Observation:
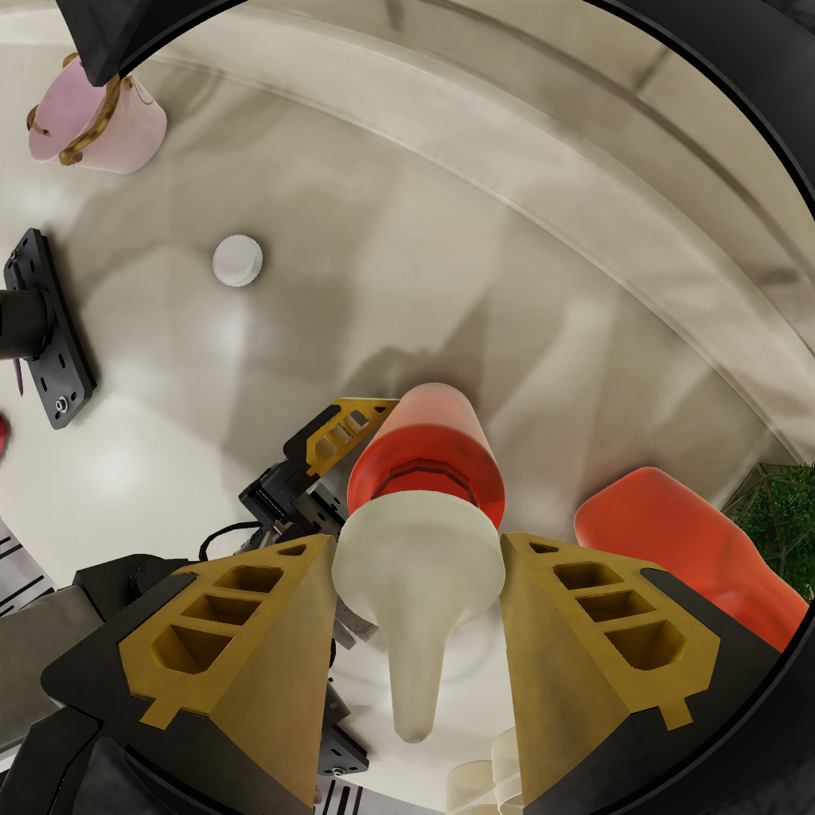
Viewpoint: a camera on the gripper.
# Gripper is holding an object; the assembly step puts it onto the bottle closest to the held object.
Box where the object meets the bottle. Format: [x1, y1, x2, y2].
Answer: [200, 340, 650, 790]
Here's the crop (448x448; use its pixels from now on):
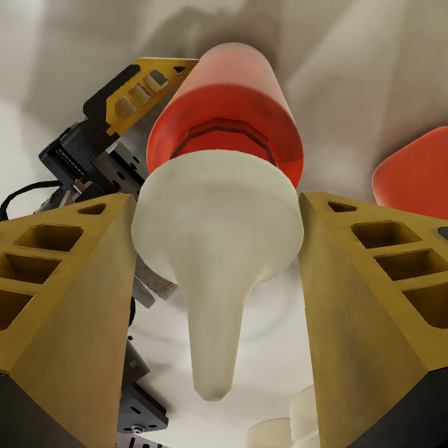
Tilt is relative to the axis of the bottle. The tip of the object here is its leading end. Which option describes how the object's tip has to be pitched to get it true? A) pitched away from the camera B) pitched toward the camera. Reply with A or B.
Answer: A
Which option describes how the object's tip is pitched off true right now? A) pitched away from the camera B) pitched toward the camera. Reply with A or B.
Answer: B
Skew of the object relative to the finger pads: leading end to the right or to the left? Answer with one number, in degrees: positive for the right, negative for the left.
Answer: 1
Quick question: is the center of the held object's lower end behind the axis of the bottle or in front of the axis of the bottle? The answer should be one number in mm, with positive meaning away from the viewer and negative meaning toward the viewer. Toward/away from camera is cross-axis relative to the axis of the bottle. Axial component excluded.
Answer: -1.9
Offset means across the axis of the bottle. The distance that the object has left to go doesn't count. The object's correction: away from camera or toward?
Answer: Away from the camera.
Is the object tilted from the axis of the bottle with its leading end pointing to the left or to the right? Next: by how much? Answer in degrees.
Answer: Left, 4 degrees
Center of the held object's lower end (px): (218, 209)
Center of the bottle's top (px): (222, 178)
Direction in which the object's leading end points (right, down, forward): [0.04, -0.42, 0.91]
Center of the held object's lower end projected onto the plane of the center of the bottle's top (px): (223, 172)
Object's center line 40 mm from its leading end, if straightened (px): (202, 320)
